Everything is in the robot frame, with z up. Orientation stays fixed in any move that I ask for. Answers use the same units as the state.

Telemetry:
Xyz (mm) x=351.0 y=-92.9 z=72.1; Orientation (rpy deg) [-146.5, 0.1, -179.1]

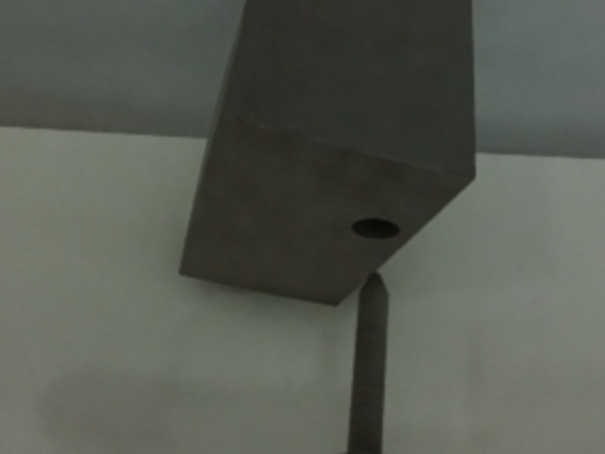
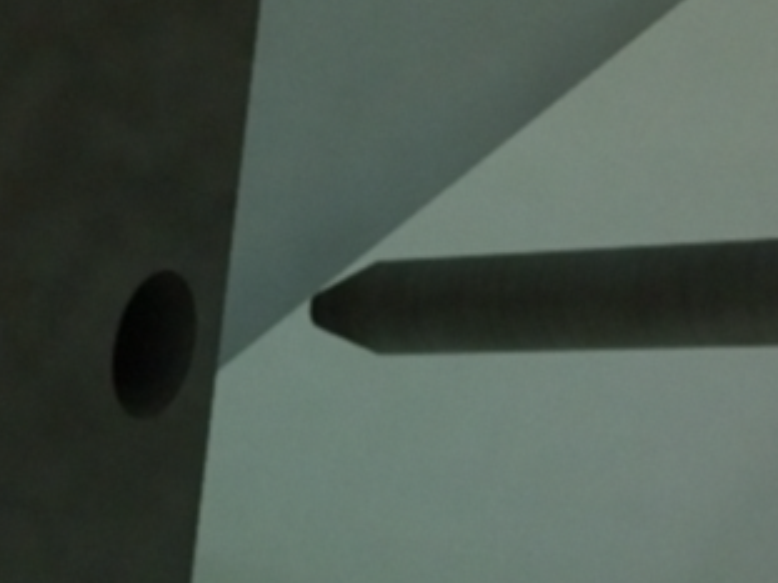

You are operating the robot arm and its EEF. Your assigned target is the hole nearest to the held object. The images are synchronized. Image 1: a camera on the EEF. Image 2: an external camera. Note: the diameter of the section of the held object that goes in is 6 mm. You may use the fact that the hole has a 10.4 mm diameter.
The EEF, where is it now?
x=351.0 y=-92.9 z=72.1

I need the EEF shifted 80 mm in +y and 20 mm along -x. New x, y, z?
x=331.0 y=-12.9 z=72.1
